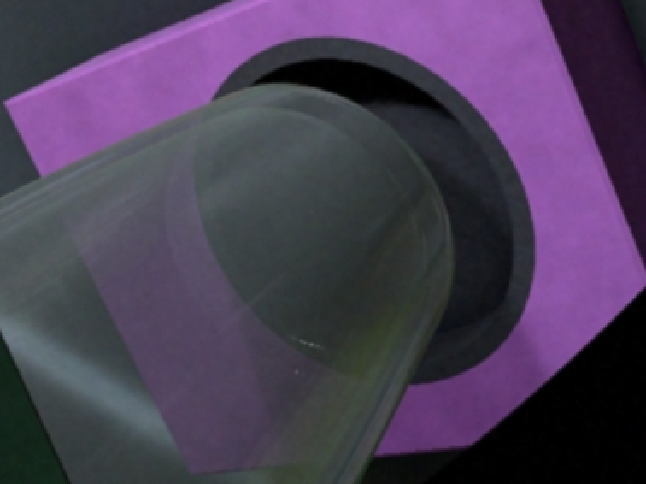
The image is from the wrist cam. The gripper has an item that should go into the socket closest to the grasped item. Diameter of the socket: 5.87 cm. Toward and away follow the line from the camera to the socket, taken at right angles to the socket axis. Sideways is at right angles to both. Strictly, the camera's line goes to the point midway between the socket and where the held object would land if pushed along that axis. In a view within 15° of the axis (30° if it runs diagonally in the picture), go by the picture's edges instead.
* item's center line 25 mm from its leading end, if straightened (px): [238, 292]
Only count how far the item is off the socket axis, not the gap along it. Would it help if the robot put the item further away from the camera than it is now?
No
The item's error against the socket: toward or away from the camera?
Away
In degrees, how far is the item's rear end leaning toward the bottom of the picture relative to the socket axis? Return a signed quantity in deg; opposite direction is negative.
+1
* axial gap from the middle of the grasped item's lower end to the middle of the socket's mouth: 3 mm
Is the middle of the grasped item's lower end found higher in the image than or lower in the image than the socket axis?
higher
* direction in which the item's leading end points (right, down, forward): [0.43, -0.39, 0.81]
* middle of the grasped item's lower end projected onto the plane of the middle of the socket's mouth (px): [324, 216]
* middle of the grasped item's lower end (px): [315, 224]
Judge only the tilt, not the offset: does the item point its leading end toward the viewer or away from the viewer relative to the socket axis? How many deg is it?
away, 1°
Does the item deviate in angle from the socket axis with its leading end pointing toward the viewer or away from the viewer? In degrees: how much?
away, 1°
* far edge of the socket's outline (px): [262, 301]
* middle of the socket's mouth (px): [353, 220]
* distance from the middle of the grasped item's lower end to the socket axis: 6 mm
